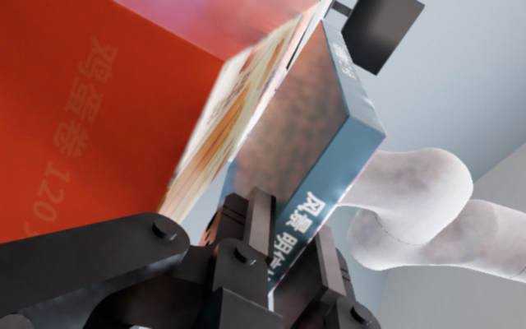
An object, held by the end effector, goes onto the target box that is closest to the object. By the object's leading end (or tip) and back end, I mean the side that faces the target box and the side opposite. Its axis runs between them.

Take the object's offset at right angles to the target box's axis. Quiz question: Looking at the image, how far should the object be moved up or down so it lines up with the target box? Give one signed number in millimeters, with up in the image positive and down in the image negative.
+15.3 mm
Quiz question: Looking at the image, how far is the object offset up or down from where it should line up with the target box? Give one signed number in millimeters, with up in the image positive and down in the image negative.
-15.3 mm
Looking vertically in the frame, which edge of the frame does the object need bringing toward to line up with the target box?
The top edge
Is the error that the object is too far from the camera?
No
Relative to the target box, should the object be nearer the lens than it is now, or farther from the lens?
Farther
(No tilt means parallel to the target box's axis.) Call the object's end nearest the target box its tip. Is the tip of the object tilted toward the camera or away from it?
toward
